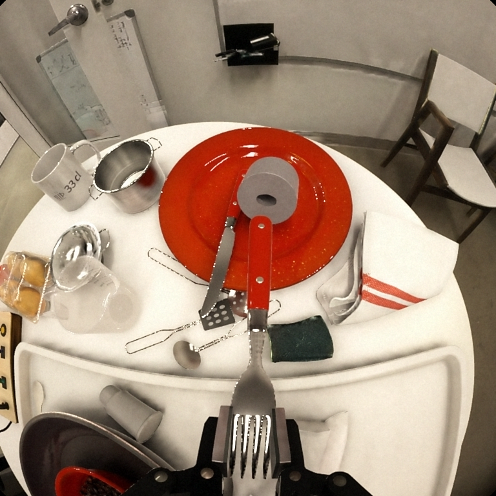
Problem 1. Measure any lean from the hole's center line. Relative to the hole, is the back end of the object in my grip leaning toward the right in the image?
Yes

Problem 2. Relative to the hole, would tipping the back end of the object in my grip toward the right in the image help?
No

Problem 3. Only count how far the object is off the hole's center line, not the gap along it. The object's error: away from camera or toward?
Toward the camera.

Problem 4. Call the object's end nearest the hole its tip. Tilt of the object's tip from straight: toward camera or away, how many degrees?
Toward, 4°
